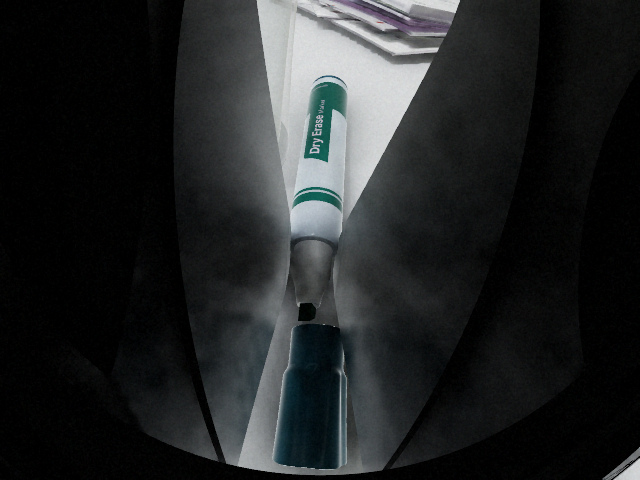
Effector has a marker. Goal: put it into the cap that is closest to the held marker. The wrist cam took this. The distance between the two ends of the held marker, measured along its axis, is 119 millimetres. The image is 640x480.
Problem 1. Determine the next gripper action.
Shift the marker 3 mm right. Then guide it straight in.

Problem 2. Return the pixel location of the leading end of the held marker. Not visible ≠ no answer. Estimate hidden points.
[305, 322]

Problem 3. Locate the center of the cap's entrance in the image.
[318, 331]

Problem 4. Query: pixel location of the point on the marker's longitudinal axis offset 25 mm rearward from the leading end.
[313, 243]

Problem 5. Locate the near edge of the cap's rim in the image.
[319, 324]

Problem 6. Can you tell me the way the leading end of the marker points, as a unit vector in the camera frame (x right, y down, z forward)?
[-0.07, 0.84, -0.54]

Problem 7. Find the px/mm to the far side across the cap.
1.0

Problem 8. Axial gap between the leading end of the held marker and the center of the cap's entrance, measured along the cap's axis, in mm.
2 mm

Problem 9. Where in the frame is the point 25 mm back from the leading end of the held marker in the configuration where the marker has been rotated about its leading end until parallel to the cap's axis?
[312, 243]

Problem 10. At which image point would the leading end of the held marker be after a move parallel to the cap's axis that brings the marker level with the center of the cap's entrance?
[305, 330]
